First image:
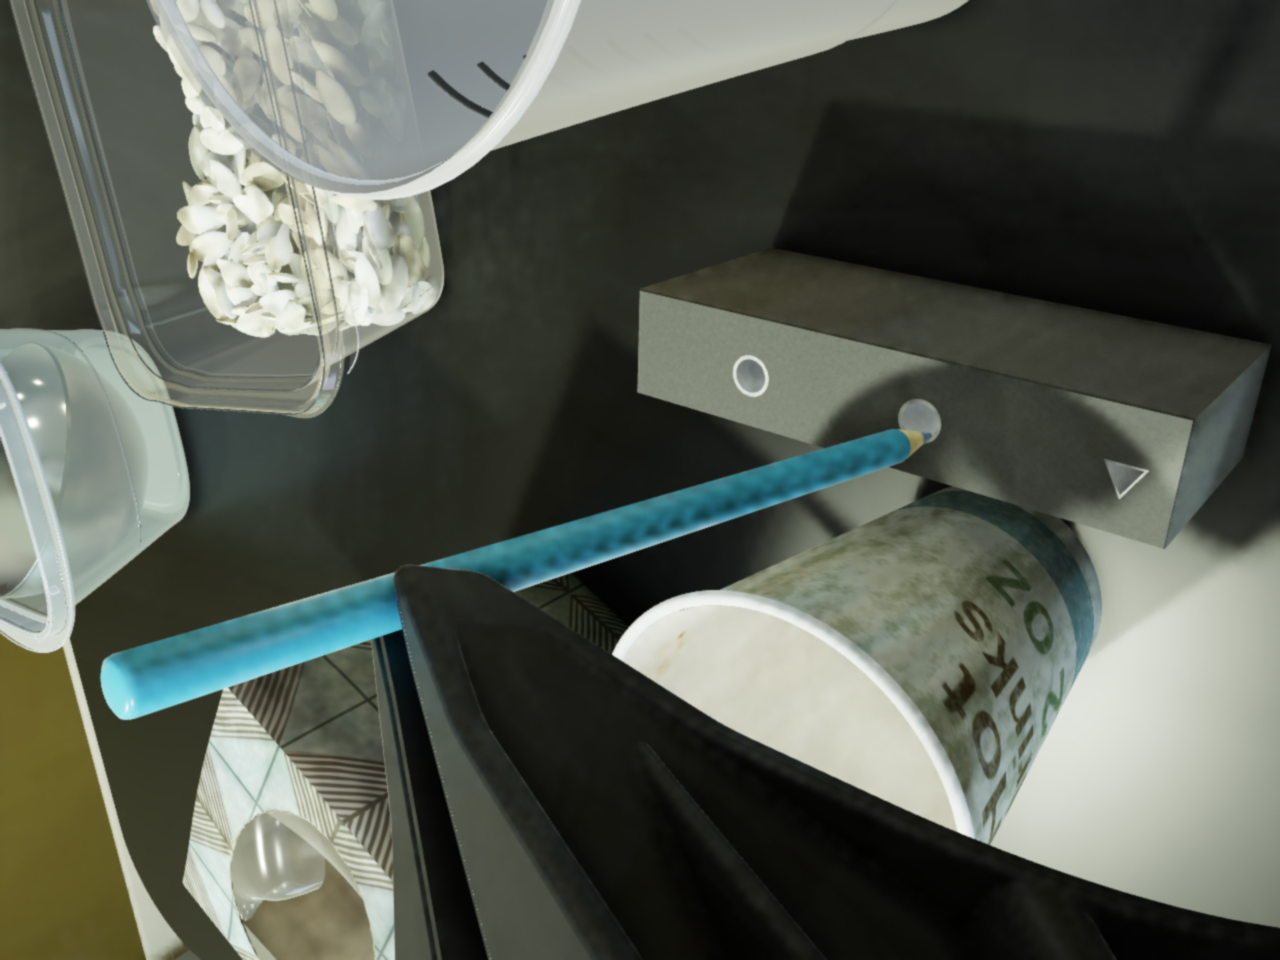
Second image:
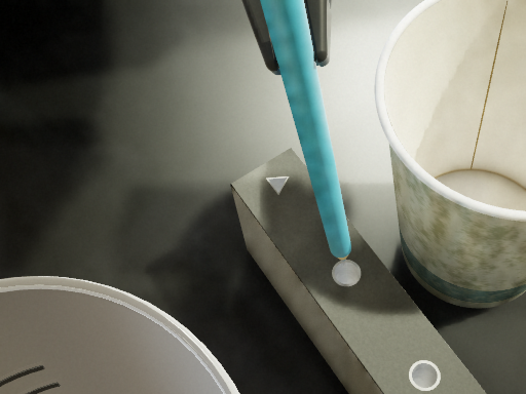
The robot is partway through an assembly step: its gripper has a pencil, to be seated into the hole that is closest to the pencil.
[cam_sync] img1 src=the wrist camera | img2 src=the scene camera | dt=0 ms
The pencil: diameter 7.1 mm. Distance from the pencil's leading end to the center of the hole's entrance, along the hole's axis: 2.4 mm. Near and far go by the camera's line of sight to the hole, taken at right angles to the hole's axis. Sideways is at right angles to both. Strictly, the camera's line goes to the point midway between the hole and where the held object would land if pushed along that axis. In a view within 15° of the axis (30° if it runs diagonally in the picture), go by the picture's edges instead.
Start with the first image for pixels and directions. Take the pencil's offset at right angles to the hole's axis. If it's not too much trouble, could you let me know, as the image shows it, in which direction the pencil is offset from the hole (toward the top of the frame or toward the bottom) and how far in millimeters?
Toward the bottom of the frame, 3.7 mm
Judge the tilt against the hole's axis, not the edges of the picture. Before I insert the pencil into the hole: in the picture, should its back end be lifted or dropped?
Dropped
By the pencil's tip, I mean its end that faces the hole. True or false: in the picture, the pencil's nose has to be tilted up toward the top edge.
True
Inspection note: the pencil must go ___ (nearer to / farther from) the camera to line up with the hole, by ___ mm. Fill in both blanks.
Farther from, 1.7 mm
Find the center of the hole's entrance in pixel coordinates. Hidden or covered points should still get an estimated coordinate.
[919, 421]
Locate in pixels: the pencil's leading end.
[929, 435]
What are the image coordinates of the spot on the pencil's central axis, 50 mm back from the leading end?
[795, 476]
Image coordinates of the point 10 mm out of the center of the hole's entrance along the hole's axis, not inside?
[897, 434]
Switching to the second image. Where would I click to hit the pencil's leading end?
[343, 259]
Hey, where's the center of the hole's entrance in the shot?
[346, 273]
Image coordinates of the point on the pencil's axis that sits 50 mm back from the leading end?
[332, 212]
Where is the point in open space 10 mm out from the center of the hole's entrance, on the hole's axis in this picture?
[346, 261]
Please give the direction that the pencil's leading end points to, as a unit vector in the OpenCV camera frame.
[0.16, 0.35, 0.93]
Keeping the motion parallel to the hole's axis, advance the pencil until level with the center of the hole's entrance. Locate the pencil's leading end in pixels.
[343, 262]
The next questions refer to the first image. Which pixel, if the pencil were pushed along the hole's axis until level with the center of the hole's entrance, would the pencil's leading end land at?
[934, 432]
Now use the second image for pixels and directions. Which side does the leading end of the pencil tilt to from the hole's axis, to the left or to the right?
Right
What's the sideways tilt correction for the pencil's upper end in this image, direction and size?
Right, 4°
